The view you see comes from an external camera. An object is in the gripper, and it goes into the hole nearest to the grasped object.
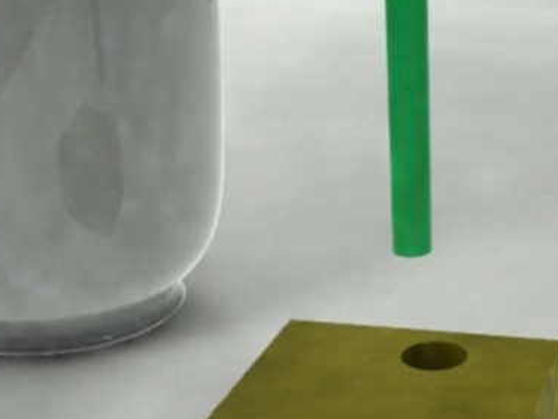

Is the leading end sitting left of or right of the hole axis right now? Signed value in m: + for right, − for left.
-0.0036

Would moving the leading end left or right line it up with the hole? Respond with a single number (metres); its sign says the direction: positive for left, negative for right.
-0.0036

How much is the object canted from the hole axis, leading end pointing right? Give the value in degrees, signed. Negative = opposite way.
0

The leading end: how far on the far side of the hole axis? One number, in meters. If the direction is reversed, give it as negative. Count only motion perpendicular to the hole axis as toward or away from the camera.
0.0031

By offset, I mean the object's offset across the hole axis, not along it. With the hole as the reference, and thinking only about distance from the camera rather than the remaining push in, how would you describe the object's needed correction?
Closer to the camera

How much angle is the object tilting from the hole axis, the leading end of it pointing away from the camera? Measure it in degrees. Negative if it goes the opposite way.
1

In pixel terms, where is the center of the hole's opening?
(434, 355)

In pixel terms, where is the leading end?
(412, 249)

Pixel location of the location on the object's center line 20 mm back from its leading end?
(409, 146)

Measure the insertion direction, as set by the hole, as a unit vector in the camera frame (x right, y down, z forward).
[0.03, 0.93, 0.36]

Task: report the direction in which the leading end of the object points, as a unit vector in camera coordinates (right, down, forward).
[0.03, 0.93, 0.37]

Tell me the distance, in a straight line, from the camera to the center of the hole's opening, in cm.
28.1 cm

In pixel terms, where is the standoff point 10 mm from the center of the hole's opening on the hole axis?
(433, 307)

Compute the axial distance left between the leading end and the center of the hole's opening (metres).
0.0204

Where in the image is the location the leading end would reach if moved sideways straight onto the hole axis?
(432, 255)

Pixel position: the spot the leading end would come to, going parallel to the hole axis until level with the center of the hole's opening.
(415, 349)
